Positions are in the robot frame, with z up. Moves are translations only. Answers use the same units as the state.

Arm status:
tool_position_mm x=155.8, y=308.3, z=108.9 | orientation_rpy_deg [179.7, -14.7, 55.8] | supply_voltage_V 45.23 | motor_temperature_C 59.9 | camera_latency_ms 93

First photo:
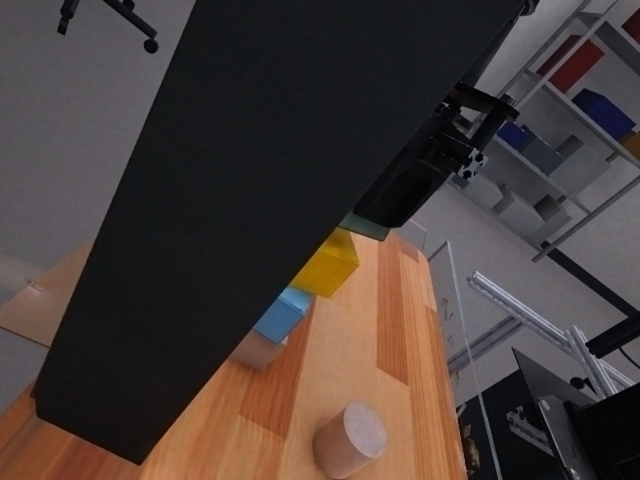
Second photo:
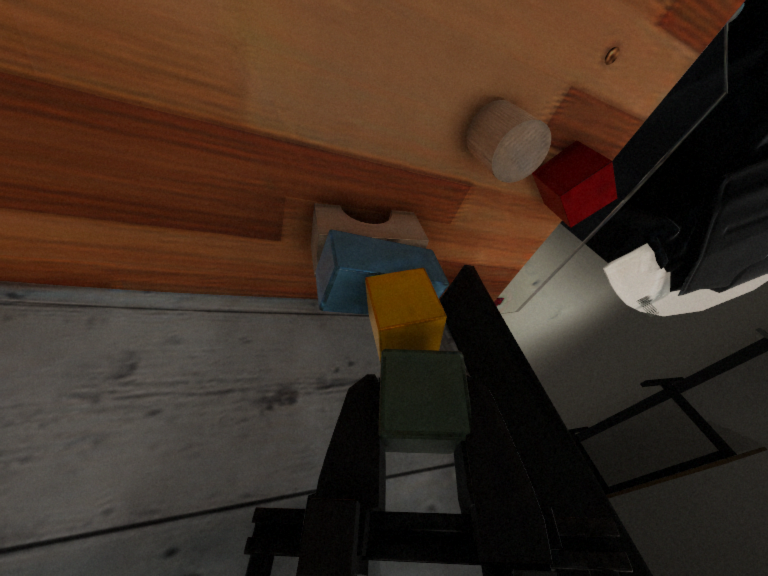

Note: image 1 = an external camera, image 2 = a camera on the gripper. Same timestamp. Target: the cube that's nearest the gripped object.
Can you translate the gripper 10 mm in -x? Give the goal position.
x=145.8, y=308.3, z=108.9

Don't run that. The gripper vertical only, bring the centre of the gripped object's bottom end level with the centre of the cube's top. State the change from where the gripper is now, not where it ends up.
x=0.0, y=0.0, z=-11.1
